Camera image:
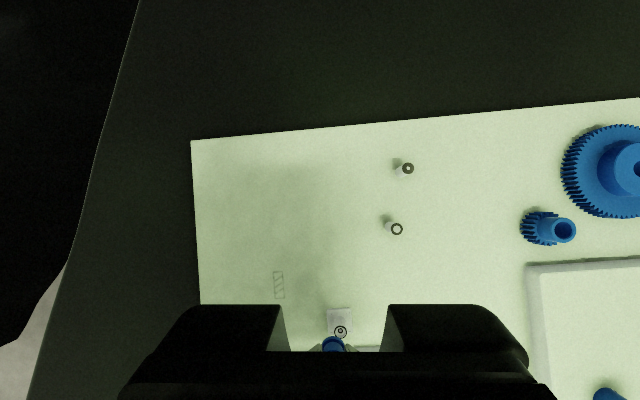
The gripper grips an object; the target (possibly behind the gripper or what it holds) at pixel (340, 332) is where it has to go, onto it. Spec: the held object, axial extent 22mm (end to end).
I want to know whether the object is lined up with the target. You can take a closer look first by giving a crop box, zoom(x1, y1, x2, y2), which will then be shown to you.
zoom(270, 280, 370, 380)
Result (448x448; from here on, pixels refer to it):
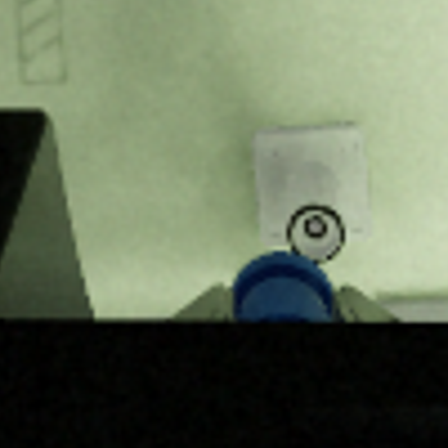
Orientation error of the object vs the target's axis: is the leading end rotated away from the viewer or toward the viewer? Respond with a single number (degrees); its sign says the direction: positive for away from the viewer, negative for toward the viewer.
2
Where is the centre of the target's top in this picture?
(316, 235)
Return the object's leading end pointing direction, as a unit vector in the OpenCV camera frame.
[0.04, 0.06, 1.00]
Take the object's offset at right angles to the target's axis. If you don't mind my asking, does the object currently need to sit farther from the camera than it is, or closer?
closer
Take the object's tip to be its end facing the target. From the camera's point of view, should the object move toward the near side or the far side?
Toward the near side.
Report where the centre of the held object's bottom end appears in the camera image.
(282, 306)
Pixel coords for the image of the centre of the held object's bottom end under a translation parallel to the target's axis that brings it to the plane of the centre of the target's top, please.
(281, 257)
